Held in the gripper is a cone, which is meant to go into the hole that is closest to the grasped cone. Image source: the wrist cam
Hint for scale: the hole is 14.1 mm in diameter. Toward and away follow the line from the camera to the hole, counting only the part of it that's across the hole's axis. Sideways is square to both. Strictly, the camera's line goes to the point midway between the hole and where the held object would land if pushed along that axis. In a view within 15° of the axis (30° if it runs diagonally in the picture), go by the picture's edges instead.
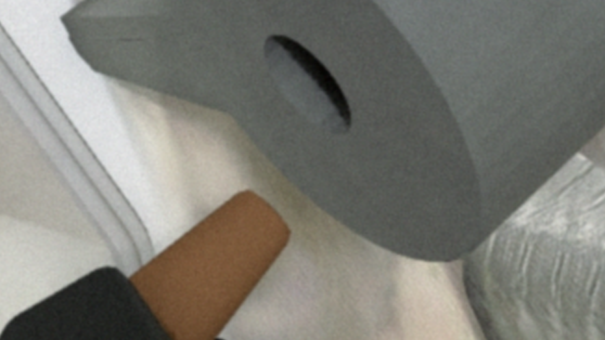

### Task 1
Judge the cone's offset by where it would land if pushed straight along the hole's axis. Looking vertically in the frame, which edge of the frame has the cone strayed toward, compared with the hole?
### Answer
The bottom edge

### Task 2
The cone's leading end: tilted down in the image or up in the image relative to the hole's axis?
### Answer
up

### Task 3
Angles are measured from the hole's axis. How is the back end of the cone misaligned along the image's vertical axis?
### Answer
Tilted down

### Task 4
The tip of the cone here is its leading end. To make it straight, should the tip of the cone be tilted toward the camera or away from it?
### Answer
The tip should be tilted 12° away from the camera.

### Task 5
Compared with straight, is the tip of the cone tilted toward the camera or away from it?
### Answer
The tip is tilted 12° toward the camera.

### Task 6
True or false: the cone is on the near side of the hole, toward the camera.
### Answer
True

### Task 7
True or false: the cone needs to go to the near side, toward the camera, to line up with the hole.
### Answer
False

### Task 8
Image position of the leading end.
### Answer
(271, 209)

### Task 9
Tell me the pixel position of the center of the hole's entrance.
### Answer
(306, 85)

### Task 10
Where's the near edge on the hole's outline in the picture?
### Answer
(325, 67)

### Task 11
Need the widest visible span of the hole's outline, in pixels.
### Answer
123 px

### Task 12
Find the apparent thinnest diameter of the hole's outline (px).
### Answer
49 px

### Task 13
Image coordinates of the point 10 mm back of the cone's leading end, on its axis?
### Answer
(207, 274)

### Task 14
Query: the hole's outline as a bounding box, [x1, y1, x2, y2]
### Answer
[264, 34, 351, 134]

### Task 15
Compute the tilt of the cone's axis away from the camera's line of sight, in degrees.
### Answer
83 degrees

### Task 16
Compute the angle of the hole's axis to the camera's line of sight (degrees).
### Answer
66 degrees

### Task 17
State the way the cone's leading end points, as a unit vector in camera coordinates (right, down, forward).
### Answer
[0.71, -0.69, 0.16]

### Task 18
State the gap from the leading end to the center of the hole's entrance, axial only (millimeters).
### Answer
13.9 mm

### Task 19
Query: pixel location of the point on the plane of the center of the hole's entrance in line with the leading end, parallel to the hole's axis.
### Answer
(358, 133)

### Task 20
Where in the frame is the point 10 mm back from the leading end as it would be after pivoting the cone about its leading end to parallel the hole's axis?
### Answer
(204, 267)
